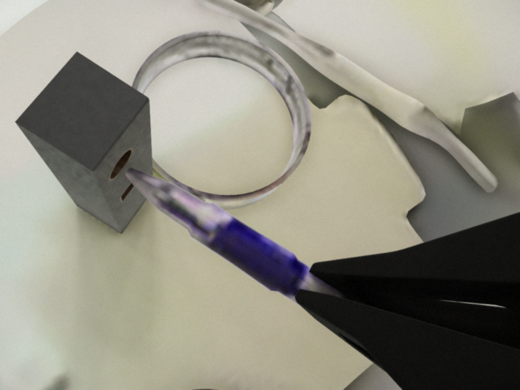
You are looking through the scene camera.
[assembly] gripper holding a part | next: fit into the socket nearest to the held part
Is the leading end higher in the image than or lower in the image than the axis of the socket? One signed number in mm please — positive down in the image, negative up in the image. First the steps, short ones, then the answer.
Leading end at (127, 171), socket at (121, 164)
Gap along the axis ≈ 2.0 mm
Pushed straight in, it lands at (121, 167)
Its miss has a component of 2.5 px down in the image
Scale that way ≈ 3.44 px/mm
Offset = 2.5 / 3.44 = 0.7 mm
=> 0.7

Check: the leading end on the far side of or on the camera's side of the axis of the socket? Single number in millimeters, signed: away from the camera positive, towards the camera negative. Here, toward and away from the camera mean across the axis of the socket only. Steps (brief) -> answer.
Leading end at (127, 171), socket at (121, 164)
Gap along the axis ≈ 2.0 mm
Pushed straight in, it lands at (121, 167)
Its miss has a component of 2.5 px away from the camera
Scale that way ≈ 0.81 px/mm
Offset = 2.5 / 0.81 = 3.1 mm
=> 3.1
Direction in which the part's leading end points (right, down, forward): [-0.84, -0.54, -0.04]
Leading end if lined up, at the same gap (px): (127, 168)
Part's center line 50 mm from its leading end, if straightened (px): (269, 262)
